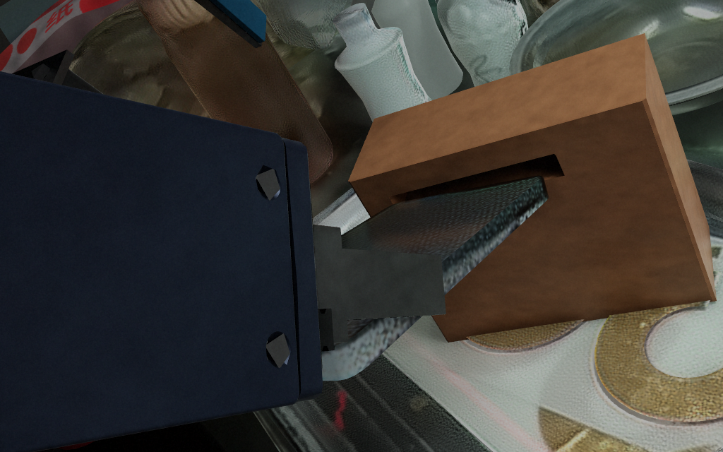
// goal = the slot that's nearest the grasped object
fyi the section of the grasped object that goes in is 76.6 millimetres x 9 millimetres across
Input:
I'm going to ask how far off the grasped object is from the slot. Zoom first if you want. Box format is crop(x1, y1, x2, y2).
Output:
crop(300, 102, 650, 452)
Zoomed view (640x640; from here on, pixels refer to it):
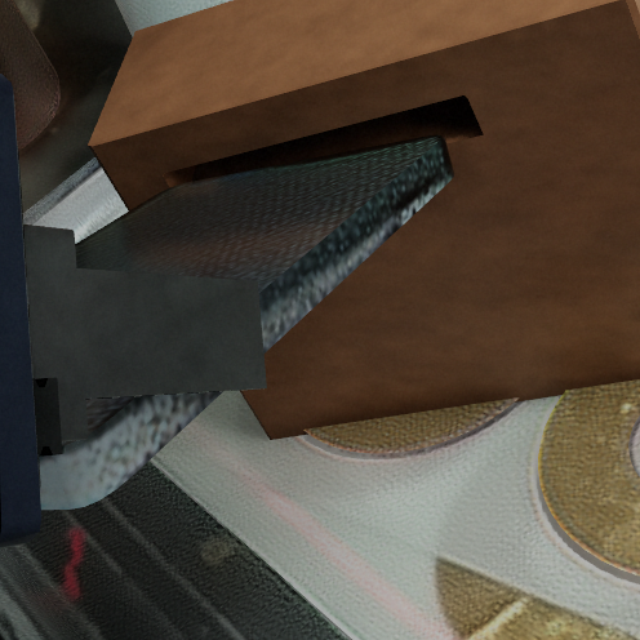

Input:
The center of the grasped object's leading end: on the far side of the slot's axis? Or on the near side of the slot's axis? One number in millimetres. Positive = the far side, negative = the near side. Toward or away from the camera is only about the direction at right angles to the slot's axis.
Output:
-0.5

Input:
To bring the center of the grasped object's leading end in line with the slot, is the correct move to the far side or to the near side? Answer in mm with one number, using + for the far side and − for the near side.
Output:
0.5

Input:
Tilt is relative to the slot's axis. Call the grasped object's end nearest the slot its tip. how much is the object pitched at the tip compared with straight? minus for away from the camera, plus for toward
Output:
-16°

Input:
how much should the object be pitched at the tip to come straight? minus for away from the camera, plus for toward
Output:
+16°

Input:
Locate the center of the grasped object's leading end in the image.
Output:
(309, 176)

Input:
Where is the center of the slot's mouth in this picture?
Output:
(315, 155)

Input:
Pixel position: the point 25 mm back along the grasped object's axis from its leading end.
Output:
(264, 209)

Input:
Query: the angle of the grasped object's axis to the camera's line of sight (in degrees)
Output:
30

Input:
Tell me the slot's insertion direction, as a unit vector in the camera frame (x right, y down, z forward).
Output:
[0.24, -0.65, 0.72]

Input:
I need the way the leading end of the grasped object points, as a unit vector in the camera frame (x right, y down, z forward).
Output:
[0.52, -0.32, 0.79]

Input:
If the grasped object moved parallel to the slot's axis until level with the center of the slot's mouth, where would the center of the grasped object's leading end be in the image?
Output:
(315, 153)

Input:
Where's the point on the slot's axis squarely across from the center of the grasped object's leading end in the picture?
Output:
(310, 178)
